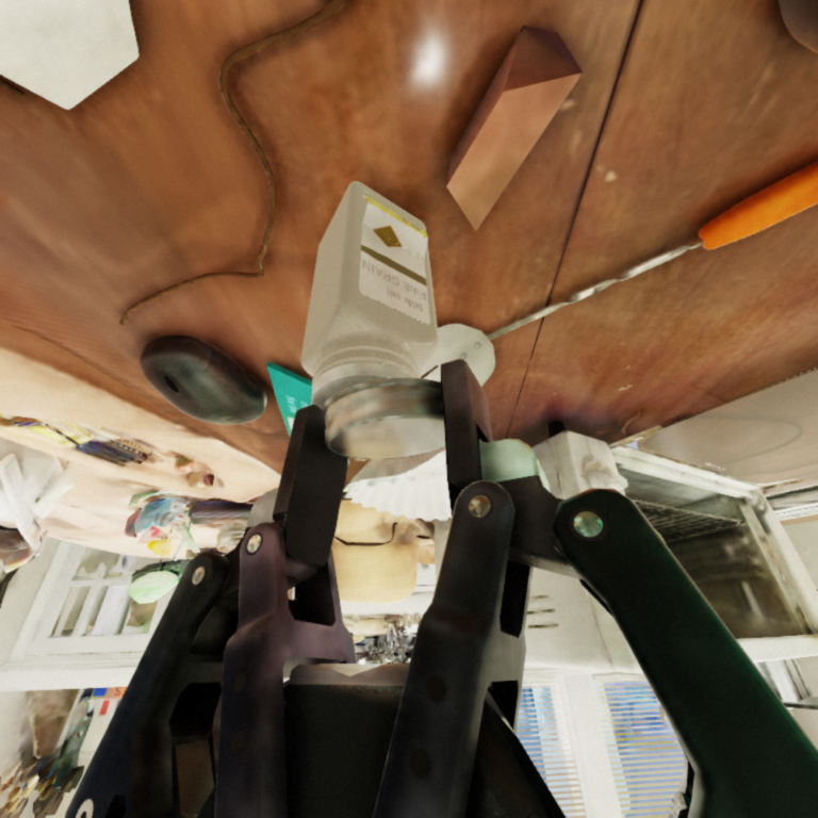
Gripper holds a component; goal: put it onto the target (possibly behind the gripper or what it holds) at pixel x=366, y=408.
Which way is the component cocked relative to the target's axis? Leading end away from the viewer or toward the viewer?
toward

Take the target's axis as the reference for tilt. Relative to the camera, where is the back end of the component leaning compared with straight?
Away from the camera

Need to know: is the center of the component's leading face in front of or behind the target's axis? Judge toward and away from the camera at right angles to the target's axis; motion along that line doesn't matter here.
in front

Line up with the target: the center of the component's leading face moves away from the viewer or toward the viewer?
away

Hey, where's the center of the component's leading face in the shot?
(392, 408)

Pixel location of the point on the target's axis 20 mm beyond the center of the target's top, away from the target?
(365, 460)

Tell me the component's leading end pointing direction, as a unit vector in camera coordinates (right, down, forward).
[-0.10, -0.92, 0.38]

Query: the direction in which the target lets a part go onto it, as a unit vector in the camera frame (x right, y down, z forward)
[-0.03, -0.85, 0.53]

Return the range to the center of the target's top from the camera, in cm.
13.2 cm

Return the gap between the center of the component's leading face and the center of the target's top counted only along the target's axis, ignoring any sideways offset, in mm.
6.8 mm

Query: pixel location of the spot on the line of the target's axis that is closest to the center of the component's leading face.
(366, 424)

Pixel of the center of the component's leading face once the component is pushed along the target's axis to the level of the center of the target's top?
(392, 391)

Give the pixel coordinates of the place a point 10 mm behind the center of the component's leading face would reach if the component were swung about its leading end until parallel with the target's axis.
(392, 436)
